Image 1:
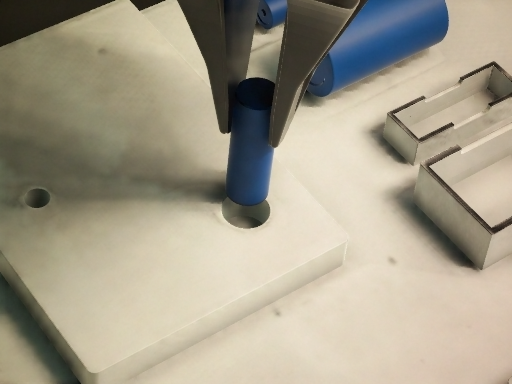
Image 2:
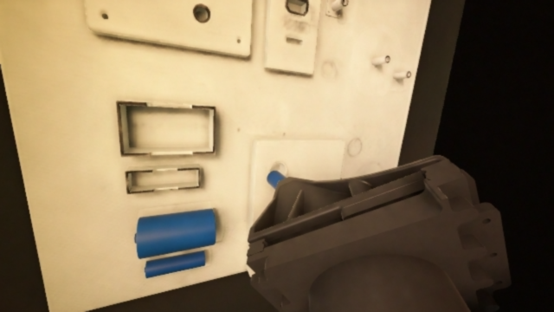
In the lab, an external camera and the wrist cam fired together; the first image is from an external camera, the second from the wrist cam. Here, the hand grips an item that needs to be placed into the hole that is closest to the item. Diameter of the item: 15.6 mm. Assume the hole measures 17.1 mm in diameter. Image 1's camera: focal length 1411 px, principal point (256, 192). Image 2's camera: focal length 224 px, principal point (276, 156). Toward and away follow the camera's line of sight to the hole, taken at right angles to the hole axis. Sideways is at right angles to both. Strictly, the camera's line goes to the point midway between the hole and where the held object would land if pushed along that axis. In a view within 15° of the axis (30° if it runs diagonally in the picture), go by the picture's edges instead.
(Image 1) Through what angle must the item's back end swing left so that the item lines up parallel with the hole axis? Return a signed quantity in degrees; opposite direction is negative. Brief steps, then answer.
Leading end at (246, 190)
30 mm back along its center line: (253, 132)
If it were straight, that would be at (251, 132)
The difference has a component of 2.1 px right
At about 2.93 px/mm, that's 2.1 / 2.93 = 0.7 mm
Its back end leans asin(0.7 / 30) = 1° that way, so its leading end points left
=> 1

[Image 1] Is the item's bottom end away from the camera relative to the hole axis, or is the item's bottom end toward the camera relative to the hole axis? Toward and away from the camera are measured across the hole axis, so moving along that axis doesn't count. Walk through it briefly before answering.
Image 1: leading end at (246, 190), hole at (245, 209)
Image 2: leading end at (274, 177), hole at (278, 171)
Let g be the gap along the axis, d the offset away from image 1's camera, and s the offset to the right in image 1
s ≈ -0.2 mm
In image 1 it looks 6.8 mm out along the axis: 0.65 g + 0.76 d = 6.8
In image 2 it looks 7.6 mm across the axis (down is positive): 1.0 d - 0.05 s = 7.6
Solving: g = 1.6 mm, d = 7.6 mm
=> Away
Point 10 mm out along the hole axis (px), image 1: (247, 191)
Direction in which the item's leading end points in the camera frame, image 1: [-0.08, 0.66, 0.75]
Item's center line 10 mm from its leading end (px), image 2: (277, 181)
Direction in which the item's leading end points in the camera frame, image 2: [-0.39, -0.23, 0.89]
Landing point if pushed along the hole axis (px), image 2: (273, 177)
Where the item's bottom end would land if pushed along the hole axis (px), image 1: (246, 193)
